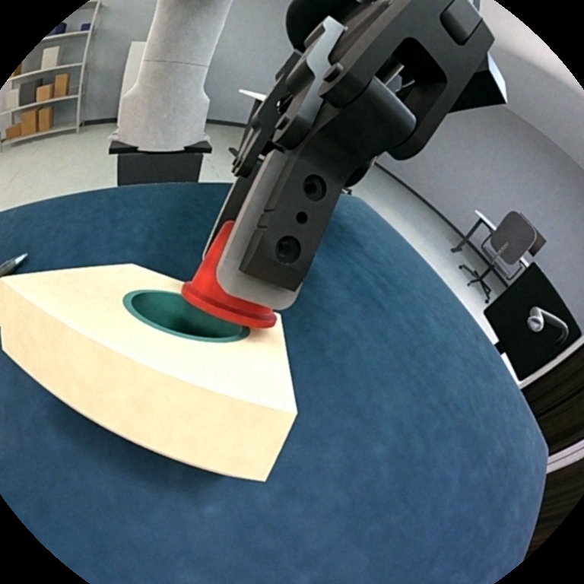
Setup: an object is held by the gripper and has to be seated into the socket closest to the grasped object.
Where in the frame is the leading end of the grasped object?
(228, 306)

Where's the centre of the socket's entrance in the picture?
(187, 311)

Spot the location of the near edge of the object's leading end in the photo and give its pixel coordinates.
(229, 321)

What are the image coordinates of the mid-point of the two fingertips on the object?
(243, 264)

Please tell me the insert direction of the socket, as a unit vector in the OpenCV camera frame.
[-0.32, 0.94, 0.10]

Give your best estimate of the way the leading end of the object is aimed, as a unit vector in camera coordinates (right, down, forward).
[-0.37, 0.93, 0.07]

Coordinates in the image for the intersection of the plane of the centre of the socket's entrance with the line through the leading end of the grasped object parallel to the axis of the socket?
(224, 319)

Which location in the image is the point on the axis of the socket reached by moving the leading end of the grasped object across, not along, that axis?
(190, 298)

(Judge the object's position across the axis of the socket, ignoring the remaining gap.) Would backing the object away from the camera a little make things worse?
Yes

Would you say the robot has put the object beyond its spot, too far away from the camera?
Yes

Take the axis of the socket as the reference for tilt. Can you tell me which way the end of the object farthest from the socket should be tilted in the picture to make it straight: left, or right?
Left
